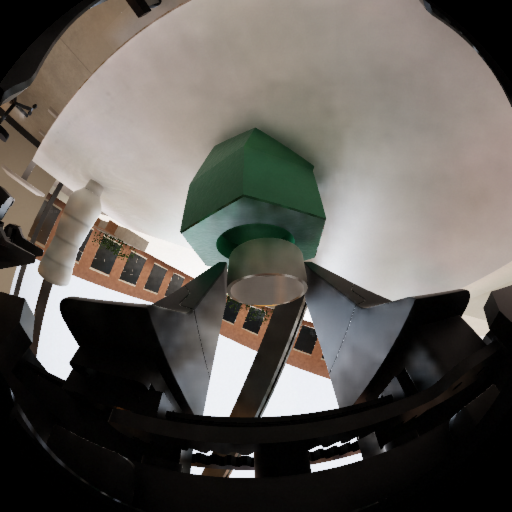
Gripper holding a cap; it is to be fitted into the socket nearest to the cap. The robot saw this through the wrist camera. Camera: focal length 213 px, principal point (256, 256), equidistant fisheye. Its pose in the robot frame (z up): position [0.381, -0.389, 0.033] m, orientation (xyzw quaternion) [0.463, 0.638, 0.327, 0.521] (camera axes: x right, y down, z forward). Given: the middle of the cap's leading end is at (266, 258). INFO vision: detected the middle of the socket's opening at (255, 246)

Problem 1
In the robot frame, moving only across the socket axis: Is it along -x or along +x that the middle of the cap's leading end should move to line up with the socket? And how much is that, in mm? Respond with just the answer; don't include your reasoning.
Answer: 3.7 mm -x
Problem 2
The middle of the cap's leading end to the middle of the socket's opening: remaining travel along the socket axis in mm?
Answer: 4.8 mm
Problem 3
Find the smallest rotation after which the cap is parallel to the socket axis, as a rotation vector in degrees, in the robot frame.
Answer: [-2, 6, -3]
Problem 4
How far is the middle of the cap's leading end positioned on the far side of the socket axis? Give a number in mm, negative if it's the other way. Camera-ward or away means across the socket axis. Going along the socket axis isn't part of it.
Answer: +4.1
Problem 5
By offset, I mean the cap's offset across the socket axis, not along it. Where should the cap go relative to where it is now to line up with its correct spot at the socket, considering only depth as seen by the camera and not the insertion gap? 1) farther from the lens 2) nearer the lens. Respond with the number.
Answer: 2
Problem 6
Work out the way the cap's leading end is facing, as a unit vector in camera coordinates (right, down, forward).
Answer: [0.00, -0.84, 0.54]
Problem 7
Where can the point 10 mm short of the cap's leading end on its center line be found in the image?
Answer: (266, 275)
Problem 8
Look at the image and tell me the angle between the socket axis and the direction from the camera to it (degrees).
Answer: 61
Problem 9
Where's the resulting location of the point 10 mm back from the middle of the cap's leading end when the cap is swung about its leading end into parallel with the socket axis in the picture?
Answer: (267, 276)
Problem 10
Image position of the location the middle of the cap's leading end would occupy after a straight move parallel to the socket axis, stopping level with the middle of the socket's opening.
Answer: (265, 249)
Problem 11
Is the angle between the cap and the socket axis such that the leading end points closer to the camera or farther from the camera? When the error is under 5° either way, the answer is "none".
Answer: farther
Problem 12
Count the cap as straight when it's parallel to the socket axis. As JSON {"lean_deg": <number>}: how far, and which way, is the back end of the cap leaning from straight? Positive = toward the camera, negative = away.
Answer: {"lean_deg": 6}
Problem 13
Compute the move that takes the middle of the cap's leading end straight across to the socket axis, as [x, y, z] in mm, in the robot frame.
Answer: [-3.7, -5.3, 1.3]
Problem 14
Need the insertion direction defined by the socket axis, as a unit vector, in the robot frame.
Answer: [0.21, -0.38, -0.90]
